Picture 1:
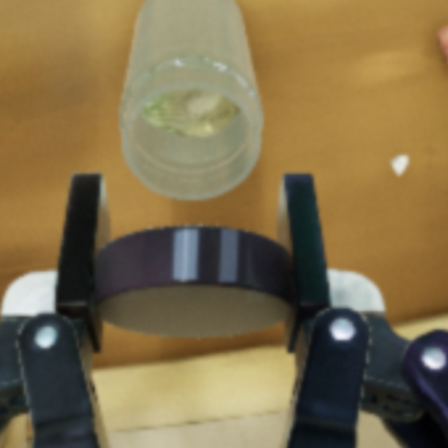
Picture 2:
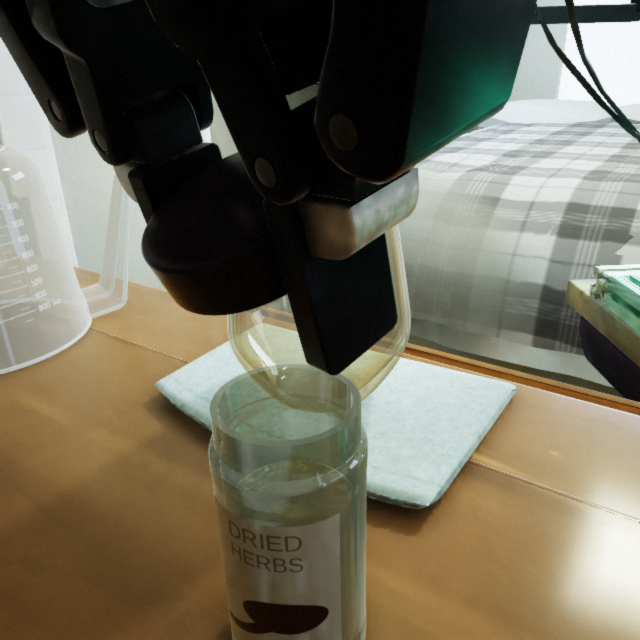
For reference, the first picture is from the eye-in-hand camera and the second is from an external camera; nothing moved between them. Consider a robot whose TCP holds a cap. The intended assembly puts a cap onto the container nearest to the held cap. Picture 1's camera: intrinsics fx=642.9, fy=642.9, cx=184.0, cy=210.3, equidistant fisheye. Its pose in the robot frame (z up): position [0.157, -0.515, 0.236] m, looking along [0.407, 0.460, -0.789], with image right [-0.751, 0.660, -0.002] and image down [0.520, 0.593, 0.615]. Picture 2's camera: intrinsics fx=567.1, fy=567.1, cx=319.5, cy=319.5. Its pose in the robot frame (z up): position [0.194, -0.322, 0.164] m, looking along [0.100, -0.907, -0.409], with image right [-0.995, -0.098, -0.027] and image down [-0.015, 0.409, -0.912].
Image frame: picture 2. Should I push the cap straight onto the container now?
Not yet. Tilt the cap's rear end 21.5° right and 17.1° to the far side, pivoting on its leading end. Move the cap 3.8 mm right and 3.1 mm to the far side. Then slide it straight on.
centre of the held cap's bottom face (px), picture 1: (193, 263)
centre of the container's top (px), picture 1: (191, 144)
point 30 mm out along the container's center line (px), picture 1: (192, 211)
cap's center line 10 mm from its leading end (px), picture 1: (193, 306)
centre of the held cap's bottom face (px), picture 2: (259, 242)
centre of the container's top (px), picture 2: (285, 400)
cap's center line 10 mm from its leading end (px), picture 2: (238, 206)
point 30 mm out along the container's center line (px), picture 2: (279, 290)
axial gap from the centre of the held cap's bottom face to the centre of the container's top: 42.6 mm
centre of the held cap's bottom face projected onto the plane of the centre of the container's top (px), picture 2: (271, 408)
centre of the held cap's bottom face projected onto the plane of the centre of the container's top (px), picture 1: (191, 159)
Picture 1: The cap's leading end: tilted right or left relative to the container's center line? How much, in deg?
right, 0.7°
